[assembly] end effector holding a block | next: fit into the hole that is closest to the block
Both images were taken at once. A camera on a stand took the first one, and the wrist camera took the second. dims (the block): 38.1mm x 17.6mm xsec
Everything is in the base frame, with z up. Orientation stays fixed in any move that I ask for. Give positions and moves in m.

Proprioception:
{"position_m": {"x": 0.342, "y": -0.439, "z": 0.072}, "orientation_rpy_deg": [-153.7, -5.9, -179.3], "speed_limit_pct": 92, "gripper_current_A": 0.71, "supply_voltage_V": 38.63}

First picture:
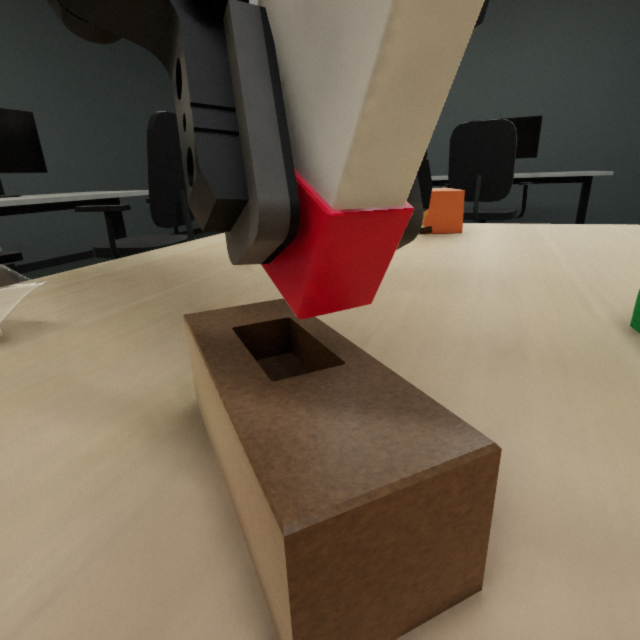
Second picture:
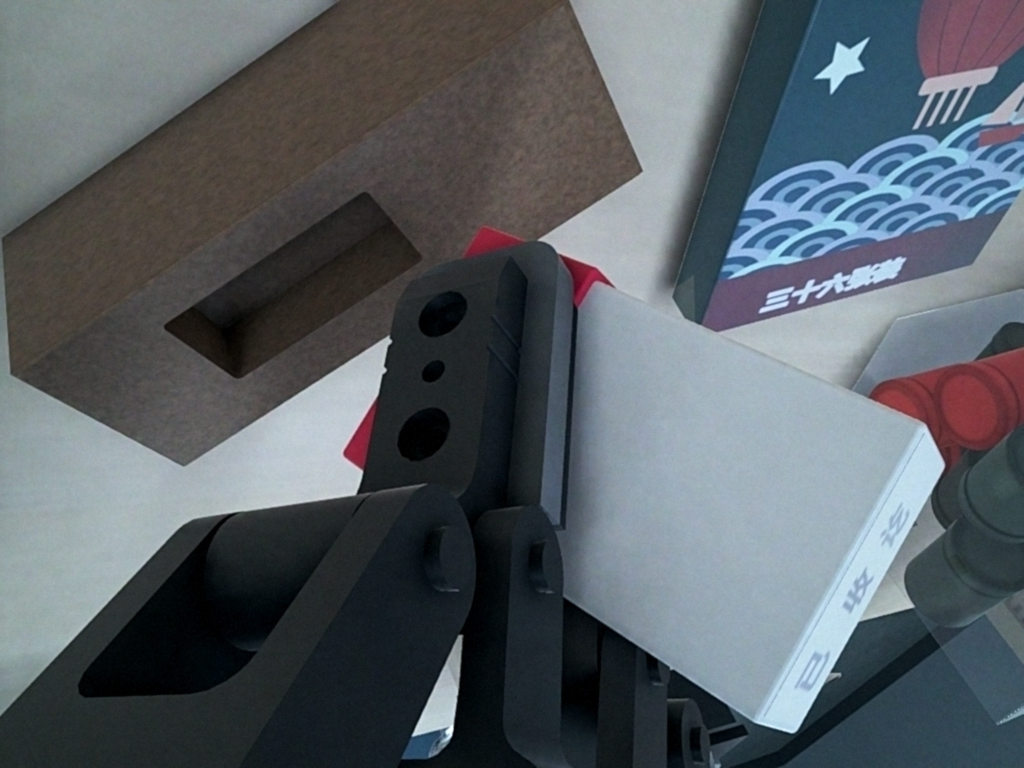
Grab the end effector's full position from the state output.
{"x": 0.342, "y": -0.439, "z": 0.072}
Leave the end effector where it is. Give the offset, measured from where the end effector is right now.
{"x": 0.000, "y": 0.000, "z": 0.000}
